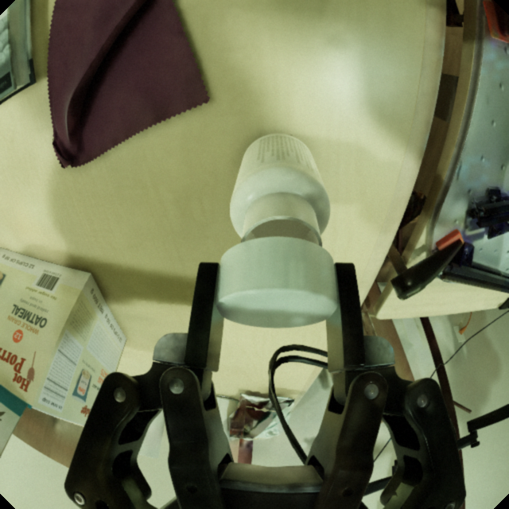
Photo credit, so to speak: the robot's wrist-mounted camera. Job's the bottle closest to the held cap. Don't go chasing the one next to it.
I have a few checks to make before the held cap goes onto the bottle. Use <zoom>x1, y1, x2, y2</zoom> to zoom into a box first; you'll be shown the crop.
<zoom>200, 180, 360, 340</zoom>
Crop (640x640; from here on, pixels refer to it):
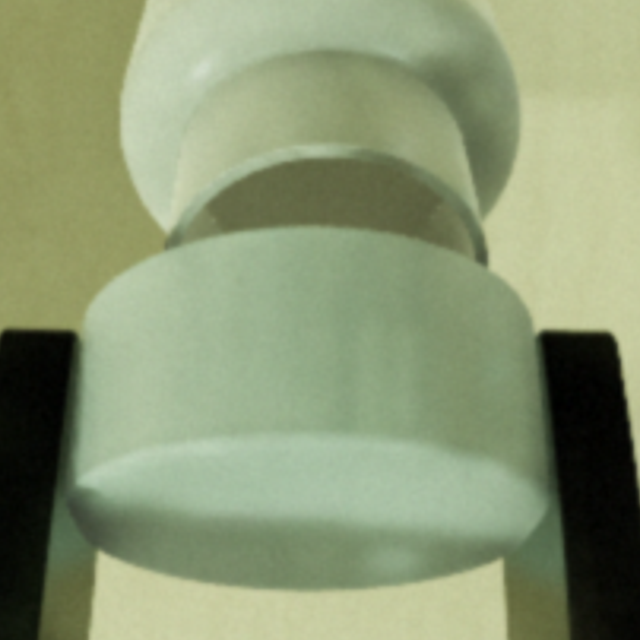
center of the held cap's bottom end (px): (307, 355)
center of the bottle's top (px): (326, 281)
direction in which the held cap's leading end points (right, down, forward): [0.05, -0.86, 0.52]
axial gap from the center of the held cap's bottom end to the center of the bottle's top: 9 mm
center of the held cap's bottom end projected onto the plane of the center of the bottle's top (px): (307, 291)
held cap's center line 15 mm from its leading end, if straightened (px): (307, 480)
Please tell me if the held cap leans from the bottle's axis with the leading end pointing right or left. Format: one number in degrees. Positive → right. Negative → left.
0
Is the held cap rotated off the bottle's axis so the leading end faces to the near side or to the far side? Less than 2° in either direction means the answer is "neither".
near side
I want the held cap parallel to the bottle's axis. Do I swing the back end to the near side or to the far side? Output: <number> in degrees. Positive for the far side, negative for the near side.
-15
